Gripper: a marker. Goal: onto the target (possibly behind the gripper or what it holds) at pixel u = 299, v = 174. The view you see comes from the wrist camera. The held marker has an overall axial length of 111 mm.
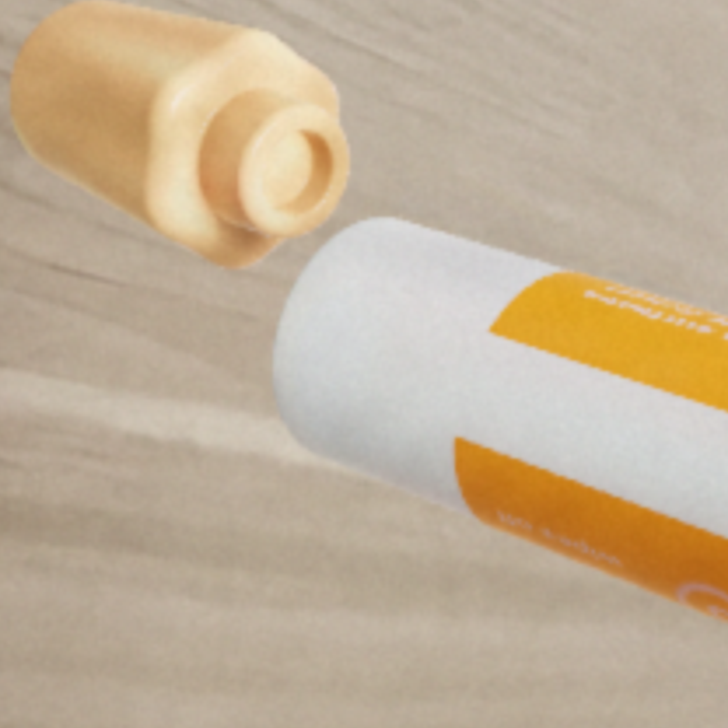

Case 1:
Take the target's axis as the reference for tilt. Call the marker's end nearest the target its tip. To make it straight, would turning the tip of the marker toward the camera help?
No
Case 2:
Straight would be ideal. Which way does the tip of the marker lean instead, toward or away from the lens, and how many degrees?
Toward the lens, 4°
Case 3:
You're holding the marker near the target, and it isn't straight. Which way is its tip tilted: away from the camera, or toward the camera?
toward
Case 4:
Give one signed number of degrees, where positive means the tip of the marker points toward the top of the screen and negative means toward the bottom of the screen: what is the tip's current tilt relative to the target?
-4
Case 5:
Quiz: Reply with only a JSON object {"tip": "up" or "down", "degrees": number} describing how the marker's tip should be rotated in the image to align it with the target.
{"tip": "up", "degrees": 4}
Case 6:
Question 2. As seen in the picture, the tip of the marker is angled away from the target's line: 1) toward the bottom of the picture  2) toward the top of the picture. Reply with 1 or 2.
1
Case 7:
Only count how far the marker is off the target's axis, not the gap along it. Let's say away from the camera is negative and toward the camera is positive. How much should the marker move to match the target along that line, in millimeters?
-4.0 mm
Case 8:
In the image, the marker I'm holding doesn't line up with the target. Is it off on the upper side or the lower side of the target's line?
lower
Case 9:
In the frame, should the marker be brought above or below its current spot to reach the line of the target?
Above
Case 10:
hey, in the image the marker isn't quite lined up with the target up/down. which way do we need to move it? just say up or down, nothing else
up
